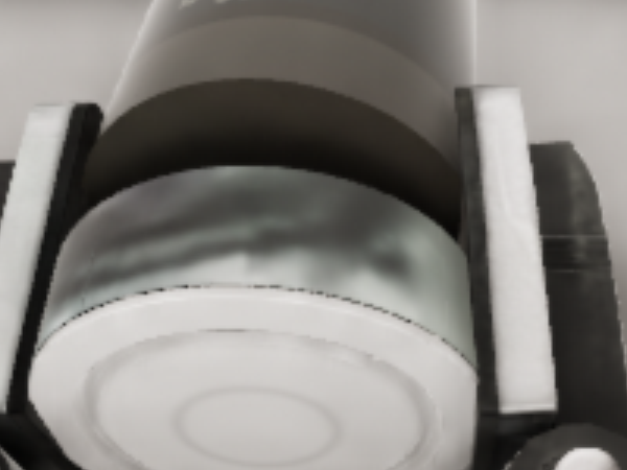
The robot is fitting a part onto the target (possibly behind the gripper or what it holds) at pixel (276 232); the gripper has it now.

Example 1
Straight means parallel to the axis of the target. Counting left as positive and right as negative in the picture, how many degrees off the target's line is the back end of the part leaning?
-5°
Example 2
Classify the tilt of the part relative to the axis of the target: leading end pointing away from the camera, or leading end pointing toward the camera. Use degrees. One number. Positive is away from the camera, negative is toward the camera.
0
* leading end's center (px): [265, 313]
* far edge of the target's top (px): [255, 342]
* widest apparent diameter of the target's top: 398 px
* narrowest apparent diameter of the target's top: 262 px
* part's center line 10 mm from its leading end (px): [258, 403]
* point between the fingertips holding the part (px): [282, 131]
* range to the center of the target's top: 10.0 cm
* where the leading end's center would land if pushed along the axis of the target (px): [279, 239]
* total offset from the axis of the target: 1 mm
